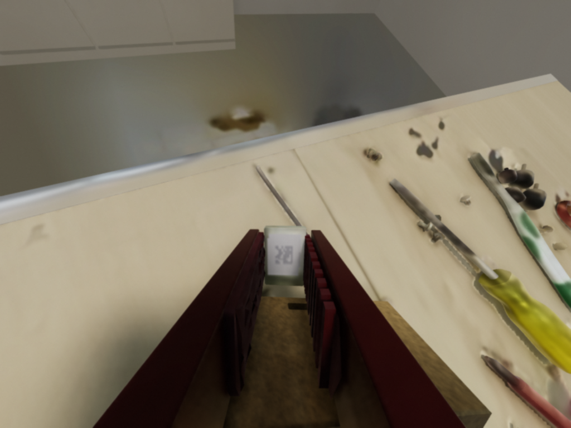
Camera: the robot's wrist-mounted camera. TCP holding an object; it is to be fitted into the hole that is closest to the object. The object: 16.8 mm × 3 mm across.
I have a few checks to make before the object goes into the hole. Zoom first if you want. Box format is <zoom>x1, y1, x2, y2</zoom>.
<zoom>220, 190, 380, 350</zoom>
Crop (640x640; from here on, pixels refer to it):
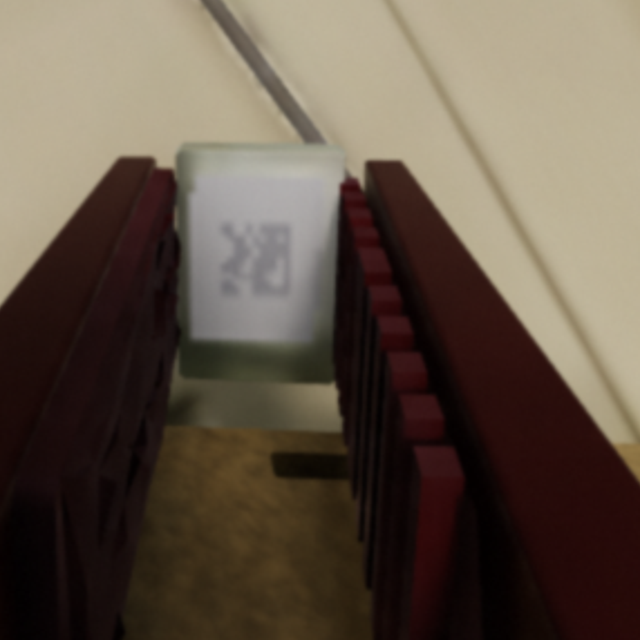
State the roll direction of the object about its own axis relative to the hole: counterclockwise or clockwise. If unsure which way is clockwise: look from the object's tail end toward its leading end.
clockwise
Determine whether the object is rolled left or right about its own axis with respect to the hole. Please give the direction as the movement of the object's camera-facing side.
left
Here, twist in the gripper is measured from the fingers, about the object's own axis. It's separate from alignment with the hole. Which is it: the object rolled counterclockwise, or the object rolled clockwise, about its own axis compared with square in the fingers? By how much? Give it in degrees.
1° clockwise
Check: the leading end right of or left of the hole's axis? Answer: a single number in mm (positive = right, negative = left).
-12
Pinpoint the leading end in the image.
(257, 376)
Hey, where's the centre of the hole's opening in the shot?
(352, 466)
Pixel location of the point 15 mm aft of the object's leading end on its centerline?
(259, 246)
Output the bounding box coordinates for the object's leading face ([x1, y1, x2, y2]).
[177, 366, 336, 387]
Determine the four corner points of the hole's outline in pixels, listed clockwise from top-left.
(269, 451), (423, 456), (435, 482), (274, 477)
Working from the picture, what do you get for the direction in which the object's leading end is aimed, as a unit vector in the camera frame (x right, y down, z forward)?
[-0.02, 0.97, 0.22]
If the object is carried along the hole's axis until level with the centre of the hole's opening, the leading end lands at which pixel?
(246, 437)
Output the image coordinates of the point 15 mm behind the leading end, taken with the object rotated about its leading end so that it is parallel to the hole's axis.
(279, 249)
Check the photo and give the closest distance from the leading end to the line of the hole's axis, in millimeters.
12
